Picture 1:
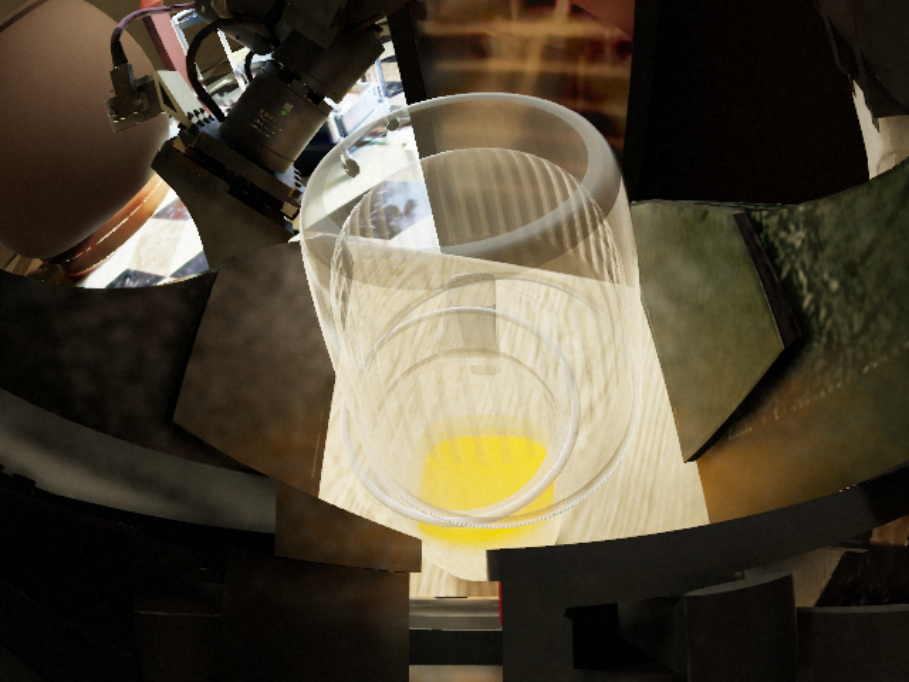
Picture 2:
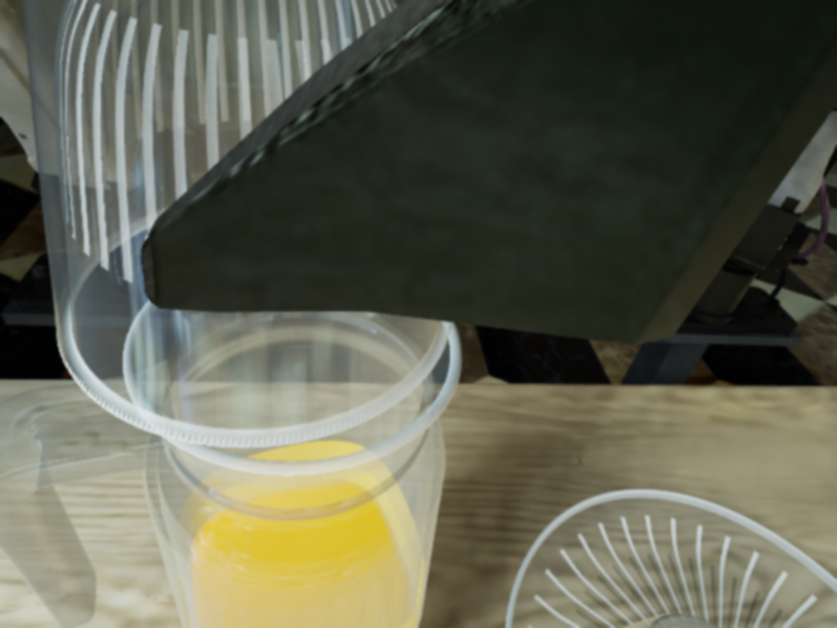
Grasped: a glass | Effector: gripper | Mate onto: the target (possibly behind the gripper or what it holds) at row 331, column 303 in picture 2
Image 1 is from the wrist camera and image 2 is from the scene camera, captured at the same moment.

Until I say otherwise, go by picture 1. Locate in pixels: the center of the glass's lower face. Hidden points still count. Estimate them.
[495, 383]
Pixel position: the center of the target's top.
[456, 403]
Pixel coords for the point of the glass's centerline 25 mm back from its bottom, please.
[486, 336]
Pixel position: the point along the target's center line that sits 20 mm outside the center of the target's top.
[446, 370]
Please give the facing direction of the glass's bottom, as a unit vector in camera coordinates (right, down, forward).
[0.17, 0.57, 0.81]
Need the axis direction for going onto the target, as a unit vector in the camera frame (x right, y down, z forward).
[0.14, 0.55, 0.82]
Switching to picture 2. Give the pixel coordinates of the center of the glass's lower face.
[270, 294]
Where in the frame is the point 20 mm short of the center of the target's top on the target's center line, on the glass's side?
[303, 260]
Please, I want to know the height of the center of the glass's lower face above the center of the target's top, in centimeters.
0.25 cm
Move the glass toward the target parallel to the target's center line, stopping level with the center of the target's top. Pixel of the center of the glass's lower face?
[271, 302]
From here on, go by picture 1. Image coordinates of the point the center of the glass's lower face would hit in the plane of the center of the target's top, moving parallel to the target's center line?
[495, 387]
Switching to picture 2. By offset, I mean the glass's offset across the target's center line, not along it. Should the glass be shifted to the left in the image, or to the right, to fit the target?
It should be shifted to the right.
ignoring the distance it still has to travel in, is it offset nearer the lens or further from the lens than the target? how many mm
further from the lens, 10.8 mm
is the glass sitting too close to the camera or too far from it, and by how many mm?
too far from the camera, 10.8 mm
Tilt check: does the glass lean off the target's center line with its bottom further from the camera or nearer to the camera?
further
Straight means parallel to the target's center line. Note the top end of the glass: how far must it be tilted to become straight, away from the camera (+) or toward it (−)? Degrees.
1.9°
